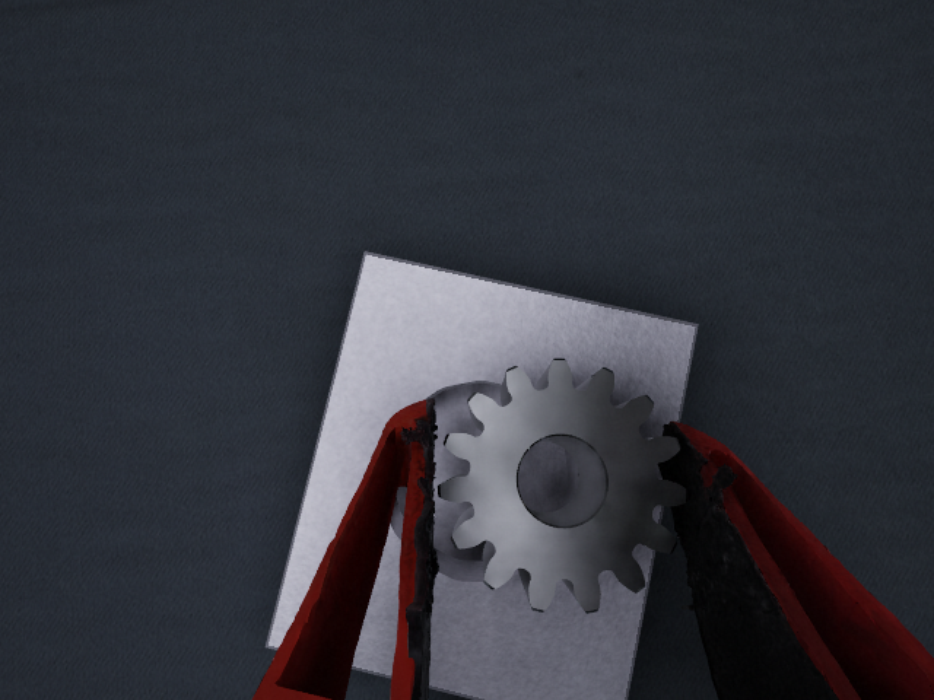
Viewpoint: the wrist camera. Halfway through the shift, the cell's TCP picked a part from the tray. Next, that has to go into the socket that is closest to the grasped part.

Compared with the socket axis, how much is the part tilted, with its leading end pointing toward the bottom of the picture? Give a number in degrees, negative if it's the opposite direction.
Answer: 7
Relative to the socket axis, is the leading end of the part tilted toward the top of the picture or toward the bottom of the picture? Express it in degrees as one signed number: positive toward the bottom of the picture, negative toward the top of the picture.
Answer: 7
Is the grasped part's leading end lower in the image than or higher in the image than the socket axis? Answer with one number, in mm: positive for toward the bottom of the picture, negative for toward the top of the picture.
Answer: -1.6
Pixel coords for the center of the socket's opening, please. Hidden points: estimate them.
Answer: (480, 480)
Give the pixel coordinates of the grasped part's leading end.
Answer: (543, 476)
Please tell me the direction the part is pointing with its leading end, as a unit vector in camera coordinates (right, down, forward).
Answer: [0.02, 0.21, 0.98]
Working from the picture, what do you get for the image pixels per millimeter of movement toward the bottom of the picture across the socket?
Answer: 4.5
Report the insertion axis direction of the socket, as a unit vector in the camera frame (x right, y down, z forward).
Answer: [0.02, 0.09, 1.00]
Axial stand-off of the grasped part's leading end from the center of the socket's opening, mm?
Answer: Can't tell exactly when looking along the axis: roughly 2 to 16 mm. A look from the side would settle it.
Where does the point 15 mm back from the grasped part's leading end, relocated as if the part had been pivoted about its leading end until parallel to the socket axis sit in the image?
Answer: (554, 488)
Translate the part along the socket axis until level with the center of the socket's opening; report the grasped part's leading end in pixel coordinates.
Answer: (540, 472)
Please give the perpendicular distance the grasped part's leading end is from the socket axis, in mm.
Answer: 13.9
